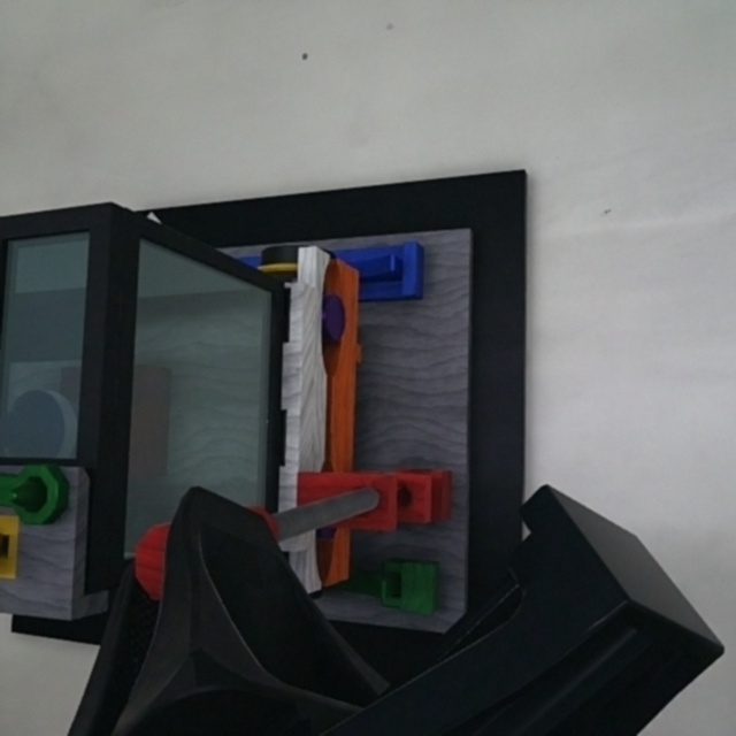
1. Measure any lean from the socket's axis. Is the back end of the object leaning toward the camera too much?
No
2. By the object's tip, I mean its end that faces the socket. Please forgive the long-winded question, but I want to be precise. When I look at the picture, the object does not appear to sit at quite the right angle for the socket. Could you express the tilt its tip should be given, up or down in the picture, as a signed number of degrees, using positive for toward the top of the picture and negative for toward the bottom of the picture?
-4°
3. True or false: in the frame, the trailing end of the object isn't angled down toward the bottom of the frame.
False
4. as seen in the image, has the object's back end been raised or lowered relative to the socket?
it's been lowered.
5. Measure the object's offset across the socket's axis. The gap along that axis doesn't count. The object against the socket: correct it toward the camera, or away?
away
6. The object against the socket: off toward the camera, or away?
toward the camera
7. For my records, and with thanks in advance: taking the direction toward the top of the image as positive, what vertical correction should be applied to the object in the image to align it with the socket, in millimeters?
-1.3 mm
